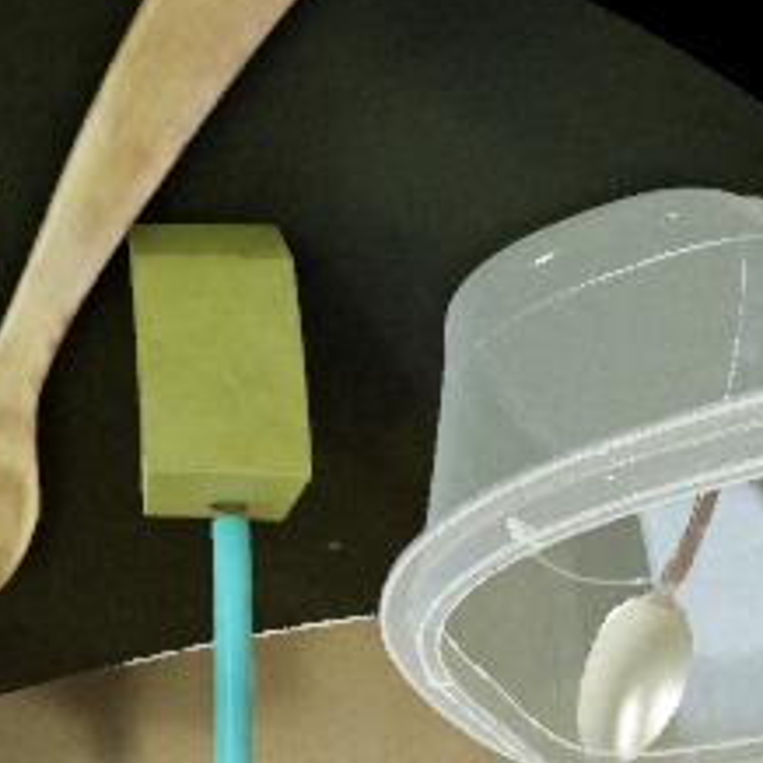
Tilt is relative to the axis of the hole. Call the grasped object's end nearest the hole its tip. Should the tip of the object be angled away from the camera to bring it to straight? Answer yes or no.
no
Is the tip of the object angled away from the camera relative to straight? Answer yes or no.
yes
